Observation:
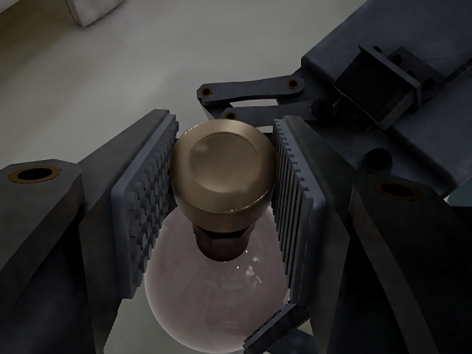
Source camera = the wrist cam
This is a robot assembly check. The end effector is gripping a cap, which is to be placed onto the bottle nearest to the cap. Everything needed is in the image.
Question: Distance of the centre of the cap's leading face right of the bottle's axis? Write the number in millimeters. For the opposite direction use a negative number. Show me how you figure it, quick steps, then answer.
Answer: Bottom at (223, 187), bottle at (223, 208)
Gap along the axis ≈ 20.1 mm
Pushed straight on, it lands at (222, 214)
Its miss has a component of 1.1 px left
Scale that way ≈ 2.87 px/mm
Offset = 1.1 / 2.87 = 0.4 mm
Final answer: -0.4

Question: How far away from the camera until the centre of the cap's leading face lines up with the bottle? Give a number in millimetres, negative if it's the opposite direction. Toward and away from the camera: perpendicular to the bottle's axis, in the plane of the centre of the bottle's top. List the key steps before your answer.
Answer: Bottom at (223, 187), bottle at (223, 208)
Gap along the axis ≈ 20.1 mm
Pushed straight on, it lands at (222, 214)
Its miss has a component of 6.1 px towards the camera
Scale that way ≈ 2.63 px/mm
Offset = 6.1 / 2.63 = 2.3 mm
Final answer: 2.3

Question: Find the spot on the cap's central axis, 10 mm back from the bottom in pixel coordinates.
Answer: (223, 169)

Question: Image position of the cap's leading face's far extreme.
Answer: (225, 146)

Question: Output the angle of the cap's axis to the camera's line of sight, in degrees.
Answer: 28 degrees

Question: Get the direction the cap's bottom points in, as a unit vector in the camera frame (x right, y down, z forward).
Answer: [-0.03, 0.49, 0.87]

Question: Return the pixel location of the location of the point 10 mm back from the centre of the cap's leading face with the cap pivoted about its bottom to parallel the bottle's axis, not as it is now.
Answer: (224, 169)
